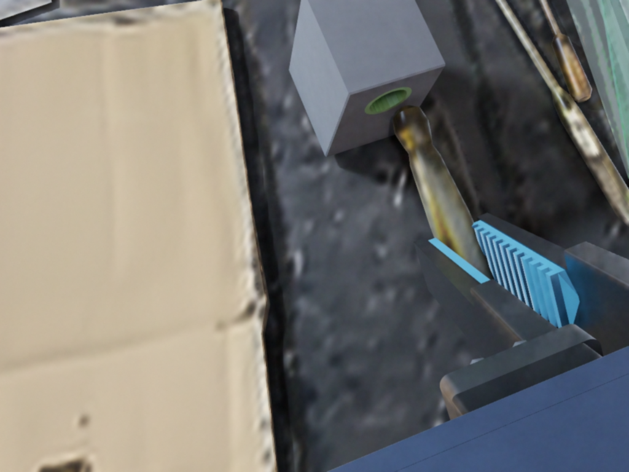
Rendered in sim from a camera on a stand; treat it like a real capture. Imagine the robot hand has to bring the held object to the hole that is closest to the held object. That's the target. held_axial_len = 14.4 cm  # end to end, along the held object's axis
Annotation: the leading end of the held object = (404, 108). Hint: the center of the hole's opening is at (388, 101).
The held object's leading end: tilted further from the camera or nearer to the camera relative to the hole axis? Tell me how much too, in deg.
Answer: 1° nearer
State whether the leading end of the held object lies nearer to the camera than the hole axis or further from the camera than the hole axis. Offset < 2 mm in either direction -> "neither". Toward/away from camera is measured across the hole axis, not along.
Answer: Further
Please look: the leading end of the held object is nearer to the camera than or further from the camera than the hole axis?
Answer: Further
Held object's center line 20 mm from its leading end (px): (427, 166)
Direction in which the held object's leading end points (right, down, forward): [-0.33, -0.93, 0.17]
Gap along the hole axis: 0.12 cm
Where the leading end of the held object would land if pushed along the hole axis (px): (402, 105)
